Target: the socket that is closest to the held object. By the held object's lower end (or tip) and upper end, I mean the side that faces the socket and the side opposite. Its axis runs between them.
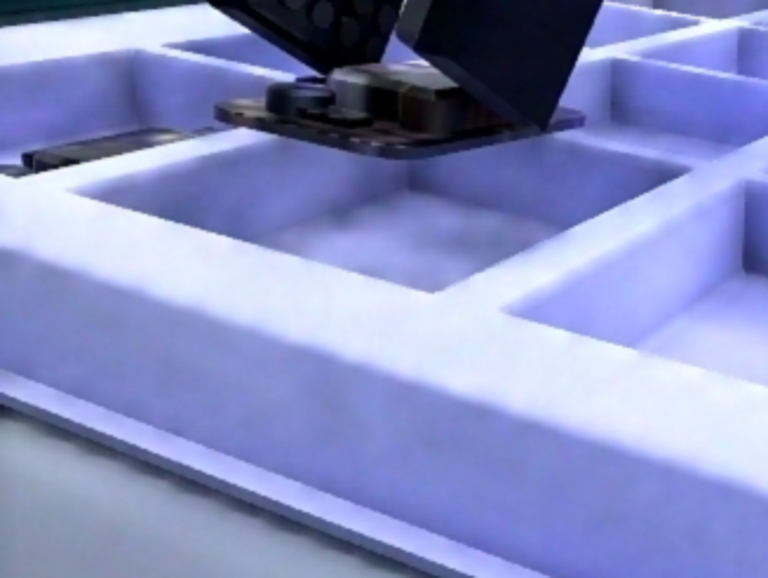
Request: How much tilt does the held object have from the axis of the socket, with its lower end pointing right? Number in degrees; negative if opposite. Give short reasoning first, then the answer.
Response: Lower end at (416, 120)
10 mm back along its center line: (421, 34)
If it were straight, that would be at (416, 35)
The difference has a component of 4.5 px right
At about 9.09 px/mm, that's 4.5 / 9.09 = 0.5 mm
Its upper end leans asin(0.5 / 10) = 3° that way, so its lower end points left
Answer: -3
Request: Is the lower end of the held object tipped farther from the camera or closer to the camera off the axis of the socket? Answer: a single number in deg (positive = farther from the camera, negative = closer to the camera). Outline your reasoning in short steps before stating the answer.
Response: If it were straight, the held object would be seen about 76° from end-on
It's seen about 80° from end-on
Its upper end leans 80 - 76 = 4° farther from the camera, so its lower end points closer to the camera
Answer: -4
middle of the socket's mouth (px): (416, 177)
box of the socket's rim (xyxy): [61, 105, 696, 291]
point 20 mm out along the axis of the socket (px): (416, 7)
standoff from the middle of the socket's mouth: 6.8 mm
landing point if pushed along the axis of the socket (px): (416, 176)
